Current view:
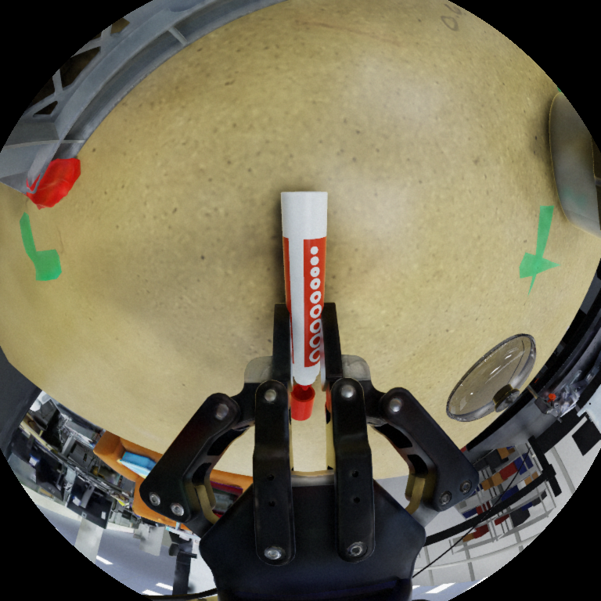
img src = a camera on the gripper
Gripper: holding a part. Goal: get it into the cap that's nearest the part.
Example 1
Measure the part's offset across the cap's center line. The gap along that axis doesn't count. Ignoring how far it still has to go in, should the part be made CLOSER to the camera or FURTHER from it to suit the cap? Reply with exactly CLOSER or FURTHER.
FURTHER

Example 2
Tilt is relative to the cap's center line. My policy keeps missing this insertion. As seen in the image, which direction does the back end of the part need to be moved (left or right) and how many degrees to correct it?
Right, 6.0 degrees

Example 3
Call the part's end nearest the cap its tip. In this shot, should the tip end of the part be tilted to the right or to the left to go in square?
It should be tilted to the left.

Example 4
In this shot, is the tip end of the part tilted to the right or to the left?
It's tilted to the right.
